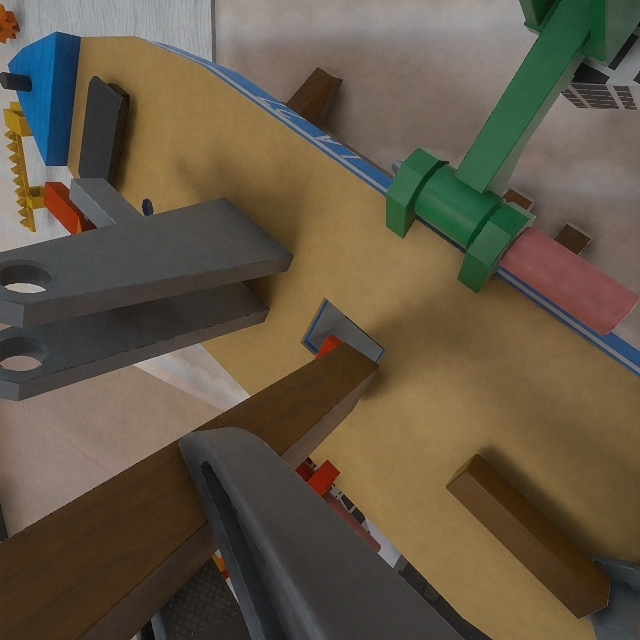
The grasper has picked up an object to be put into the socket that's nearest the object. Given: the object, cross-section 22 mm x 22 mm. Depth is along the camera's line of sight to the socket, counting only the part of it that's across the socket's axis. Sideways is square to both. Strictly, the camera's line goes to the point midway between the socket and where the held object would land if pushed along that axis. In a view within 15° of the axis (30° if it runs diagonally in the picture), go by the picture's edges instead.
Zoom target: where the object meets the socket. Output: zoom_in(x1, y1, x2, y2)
zoom_in(140, 160, 480, 500)
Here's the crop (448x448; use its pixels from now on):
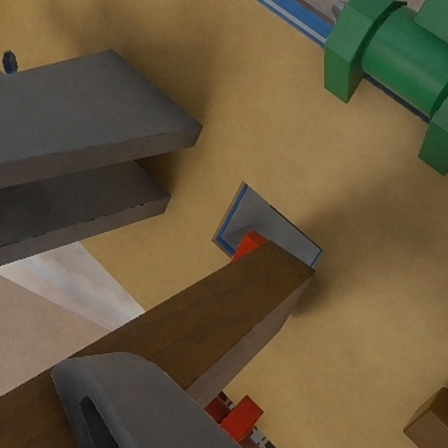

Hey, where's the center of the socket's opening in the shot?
(263, 245)

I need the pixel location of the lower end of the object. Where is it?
(268, 277)

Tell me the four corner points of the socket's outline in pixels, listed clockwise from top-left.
(242, 181), (323, 250), (284, 307), (211, 240)

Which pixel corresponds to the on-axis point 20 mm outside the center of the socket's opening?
(223, 266)

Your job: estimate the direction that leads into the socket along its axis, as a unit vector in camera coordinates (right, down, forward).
[0.58, -0.25, 0.77]

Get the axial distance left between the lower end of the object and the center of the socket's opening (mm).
4.3 mm

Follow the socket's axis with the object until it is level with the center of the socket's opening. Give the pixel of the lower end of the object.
(275, 272)

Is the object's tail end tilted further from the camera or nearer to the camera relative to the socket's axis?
nearer

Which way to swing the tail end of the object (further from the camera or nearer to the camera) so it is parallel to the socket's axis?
further

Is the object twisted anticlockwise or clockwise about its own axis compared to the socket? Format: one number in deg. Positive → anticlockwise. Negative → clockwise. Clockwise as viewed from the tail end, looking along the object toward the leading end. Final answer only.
5.0

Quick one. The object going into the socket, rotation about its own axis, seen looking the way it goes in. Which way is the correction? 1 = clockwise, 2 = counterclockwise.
1

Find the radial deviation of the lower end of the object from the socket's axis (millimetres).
9.0 mm

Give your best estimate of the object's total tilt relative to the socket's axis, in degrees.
14.7°
